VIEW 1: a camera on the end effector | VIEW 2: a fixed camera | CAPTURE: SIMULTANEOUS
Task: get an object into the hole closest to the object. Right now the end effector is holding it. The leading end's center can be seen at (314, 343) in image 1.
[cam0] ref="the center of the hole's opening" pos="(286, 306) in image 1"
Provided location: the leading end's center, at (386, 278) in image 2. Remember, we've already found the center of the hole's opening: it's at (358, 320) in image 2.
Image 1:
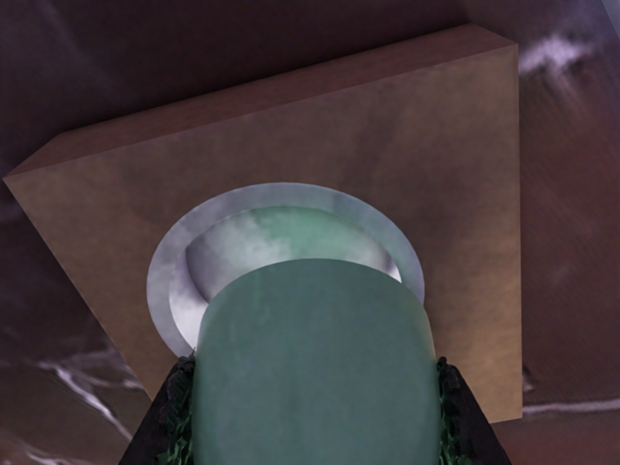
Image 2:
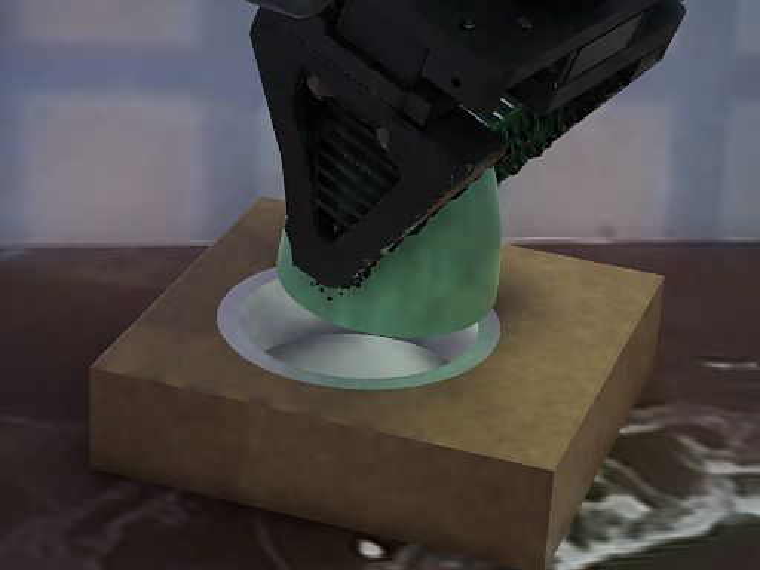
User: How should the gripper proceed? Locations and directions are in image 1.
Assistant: Swing the object's rear end 6° towards the camera, pivoting on its leading end. Move the object 7.6 mm left and 3.4 mm towards the camera. Then slide it straight in.
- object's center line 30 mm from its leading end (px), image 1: (316, 456)
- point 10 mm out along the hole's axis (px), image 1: (286, 332)
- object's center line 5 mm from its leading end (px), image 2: (389, 262)
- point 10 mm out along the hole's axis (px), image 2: (360, 287)
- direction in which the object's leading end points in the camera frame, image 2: [-0.13, 0.85, 0.51]
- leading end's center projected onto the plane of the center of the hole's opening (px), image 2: (384, 314)
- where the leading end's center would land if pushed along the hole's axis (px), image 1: (313, 315)
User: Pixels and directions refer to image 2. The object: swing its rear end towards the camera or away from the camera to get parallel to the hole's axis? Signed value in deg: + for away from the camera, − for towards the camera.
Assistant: 4
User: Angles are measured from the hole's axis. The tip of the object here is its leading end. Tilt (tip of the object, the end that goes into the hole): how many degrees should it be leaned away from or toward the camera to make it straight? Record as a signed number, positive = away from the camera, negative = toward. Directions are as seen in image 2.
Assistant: -4°
